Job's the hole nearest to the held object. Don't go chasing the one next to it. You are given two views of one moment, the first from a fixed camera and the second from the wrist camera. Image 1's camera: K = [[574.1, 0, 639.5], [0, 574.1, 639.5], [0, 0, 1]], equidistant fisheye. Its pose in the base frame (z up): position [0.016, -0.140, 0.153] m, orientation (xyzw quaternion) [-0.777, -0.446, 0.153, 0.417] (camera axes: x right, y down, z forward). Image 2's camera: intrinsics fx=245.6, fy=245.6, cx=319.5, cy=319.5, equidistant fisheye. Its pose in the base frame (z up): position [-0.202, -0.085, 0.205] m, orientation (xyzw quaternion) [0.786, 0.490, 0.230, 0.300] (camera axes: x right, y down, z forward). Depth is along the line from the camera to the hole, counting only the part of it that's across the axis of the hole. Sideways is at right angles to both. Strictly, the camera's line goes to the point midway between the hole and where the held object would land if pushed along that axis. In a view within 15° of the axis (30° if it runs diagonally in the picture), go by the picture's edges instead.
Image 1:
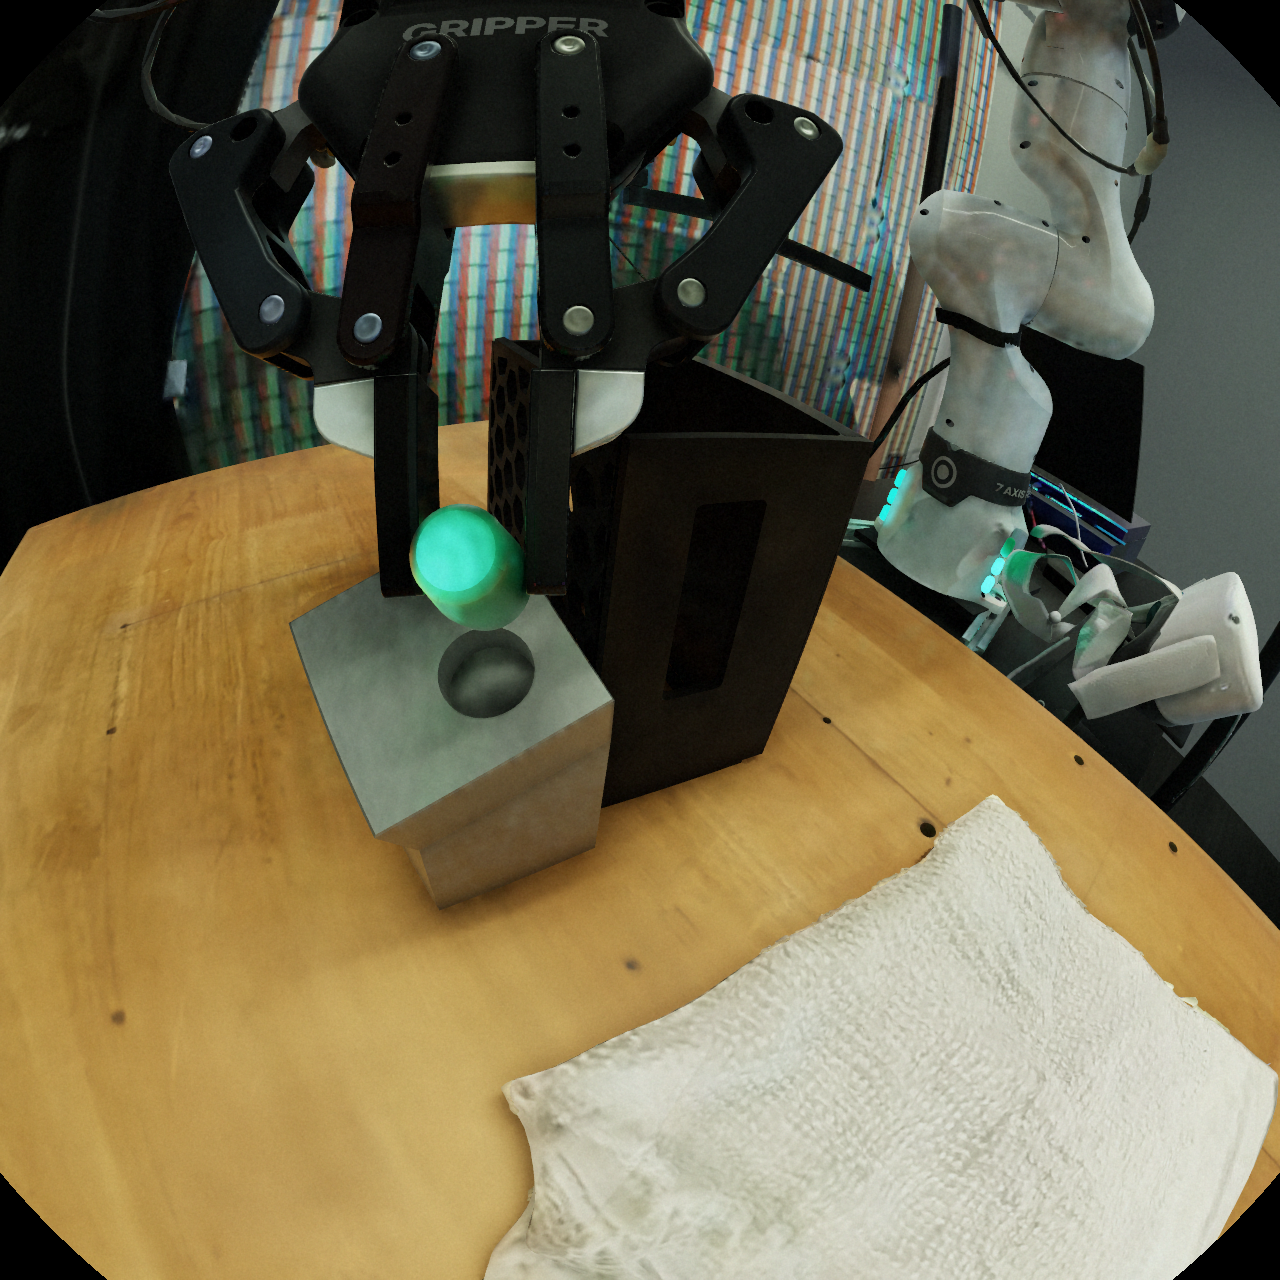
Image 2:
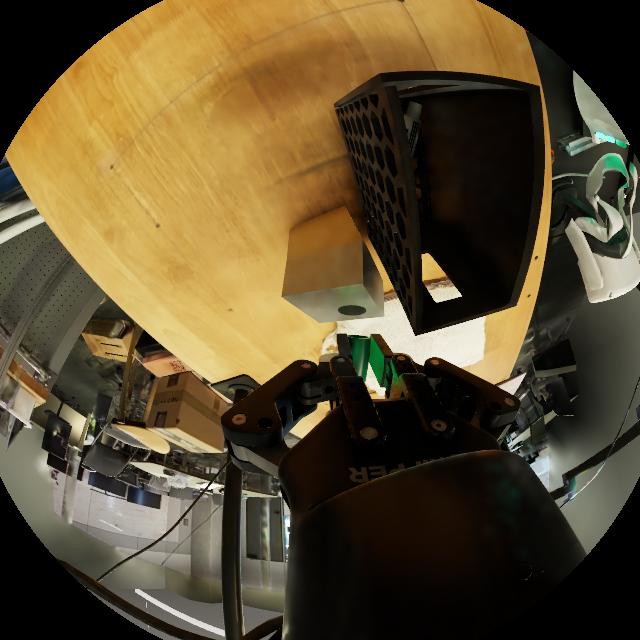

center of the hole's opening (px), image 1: (485, 671)
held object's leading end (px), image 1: (485, 584)
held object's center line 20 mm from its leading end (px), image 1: (465, 569)
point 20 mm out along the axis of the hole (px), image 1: (467, 631)
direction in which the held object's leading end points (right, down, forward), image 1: [-0.10, 0.02, 0.99]
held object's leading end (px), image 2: (358, 336)
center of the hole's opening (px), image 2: (352, 310)
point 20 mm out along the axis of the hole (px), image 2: (351, 335)
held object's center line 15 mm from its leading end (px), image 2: (356, 357)
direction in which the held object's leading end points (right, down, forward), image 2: [0.07, -0.99, -0.08]
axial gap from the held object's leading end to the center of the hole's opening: 2.27 cm
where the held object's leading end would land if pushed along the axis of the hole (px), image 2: (358, 306)
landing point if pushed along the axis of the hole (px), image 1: (502, 635)

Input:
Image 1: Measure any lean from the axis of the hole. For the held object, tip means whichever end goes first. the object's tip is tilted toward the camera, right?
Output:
no

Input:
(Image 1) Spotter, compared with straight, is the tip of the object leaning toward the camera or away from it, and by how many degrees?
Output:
Away from the camera, 22°

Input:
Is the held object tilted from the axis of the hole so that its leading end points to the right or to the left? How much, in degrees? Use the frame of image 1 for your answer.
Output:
8 degrees right

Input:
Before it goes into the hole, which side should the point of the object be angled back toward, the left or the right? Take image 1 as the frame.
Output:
It should be angled back toward the left.

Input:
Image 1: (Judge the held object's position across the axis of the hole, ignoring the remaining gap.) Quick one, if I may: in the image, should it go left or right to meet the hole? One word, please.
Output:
left

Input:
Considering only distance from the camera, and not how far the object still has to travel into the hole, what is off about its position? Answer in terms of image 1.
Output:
It is too far from the camera
